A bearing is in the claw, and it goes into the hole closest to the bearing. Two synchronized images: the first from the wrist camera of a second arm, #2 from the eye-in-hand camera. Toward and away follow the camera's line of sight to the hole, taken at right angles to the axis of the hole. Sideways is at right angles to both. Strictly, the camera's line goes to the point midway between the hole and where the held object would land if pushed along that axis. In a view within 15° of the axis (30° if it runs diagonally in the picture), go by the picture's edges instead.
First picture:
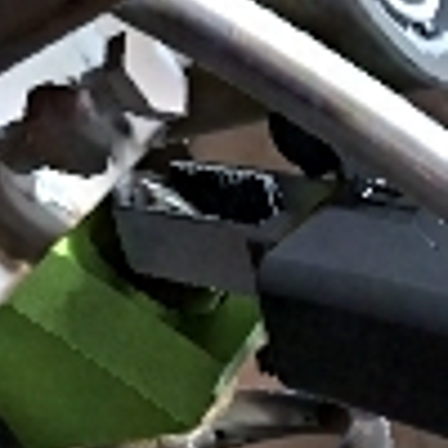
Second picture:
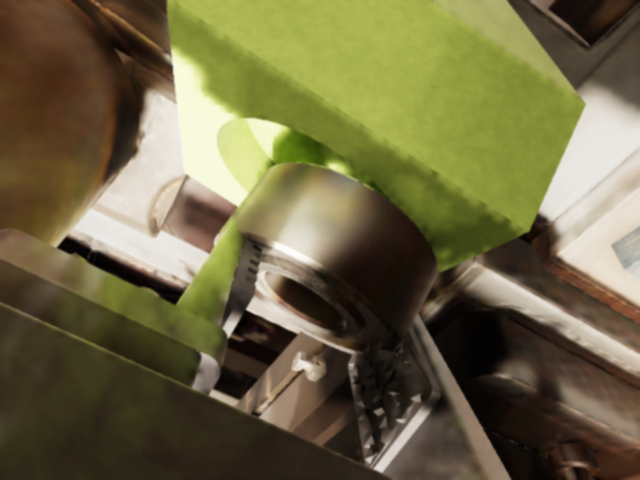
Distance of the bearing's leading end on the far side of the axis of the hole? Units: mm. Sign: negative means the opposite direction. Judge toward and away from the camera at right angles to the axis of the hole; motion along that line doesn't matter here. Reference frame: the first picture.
-12.6
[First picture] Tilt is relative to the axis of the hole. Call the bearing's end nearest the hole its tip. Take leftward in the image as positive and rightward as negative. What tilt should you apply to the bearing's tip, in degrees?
-4.2°
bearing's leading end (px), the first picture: (151, 261)
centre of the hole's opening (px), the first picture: (157, 252)
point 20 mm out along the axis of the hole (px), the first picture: (174, 211)
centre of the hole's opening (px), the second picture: (308, 197)
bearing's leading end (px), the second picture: (345, 231)
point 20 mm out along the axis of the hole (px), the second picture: (267, 261)
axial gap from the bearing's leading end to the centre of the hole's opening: 2.8 mm
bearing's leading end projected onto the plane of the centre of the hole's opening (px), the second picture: (351, 222)
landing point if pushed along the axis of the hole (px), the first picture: (149, 267)
